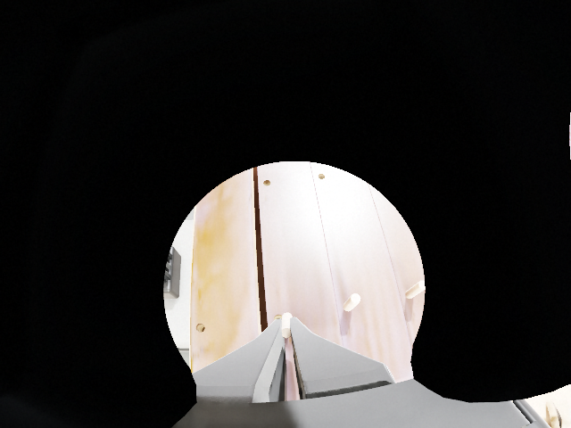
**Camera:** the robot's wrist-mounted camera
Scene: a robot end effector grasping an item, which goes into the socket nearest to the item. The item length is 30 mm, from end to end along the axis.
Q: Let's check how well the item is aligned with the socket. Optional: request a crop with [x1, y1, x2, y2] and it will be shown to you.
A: [240, 260, 340, 360]
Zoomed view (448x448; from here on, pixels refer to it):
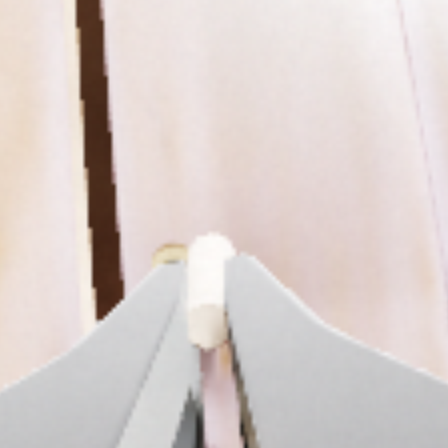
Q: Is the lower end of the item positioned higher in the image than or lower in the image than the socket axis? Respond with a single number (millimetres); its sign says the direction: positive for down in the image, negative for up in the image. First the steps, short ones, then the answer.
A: Bottom at (211, 255), socket at (173, 262)
Gap along the axis ≈ 4.1 mm
Pushed straight in, it lands at (211, 260)
Its miss has a component of 2.2 px up in the image
Scale that way ≈ 7.75 px/mm
Offset = 2.2 / 7.75 = 0.3 mm
So: -0.3
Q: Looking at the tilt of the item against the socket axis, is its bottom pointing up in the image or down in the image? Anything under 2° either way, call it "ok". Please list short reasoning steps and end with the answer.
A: Bottom at (211, 255)
30 mm back along its center line: (208, 325)
If it were straight, that would be at (214, 201)
The difference has a component of 119.0 px down in the image
At about 9.84 px/mm, that's 119.0 / 9.84 = 12.1 mm
Its upper end leans asin(12.1 / 30) = 24° that way, so its bottom points up in the image
So: Up
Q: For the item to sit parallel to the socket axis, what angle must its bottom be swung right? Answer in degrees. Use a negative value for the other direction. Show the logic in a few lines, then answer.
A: Bottom at (211, 255)
30 mm back along its center line: (208, 325)
If it were straight, that would be at (214, 201)
The difference has a component of 5.9 px left
At about 10.24 px/mm, that's 5.9 / 10.24 = 0.6 mm
Its upper end leans asin(0.6 / 30) = 1° that way, so its bottom points right
So: -1
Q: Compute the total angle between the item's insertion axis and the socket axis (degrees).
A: 24
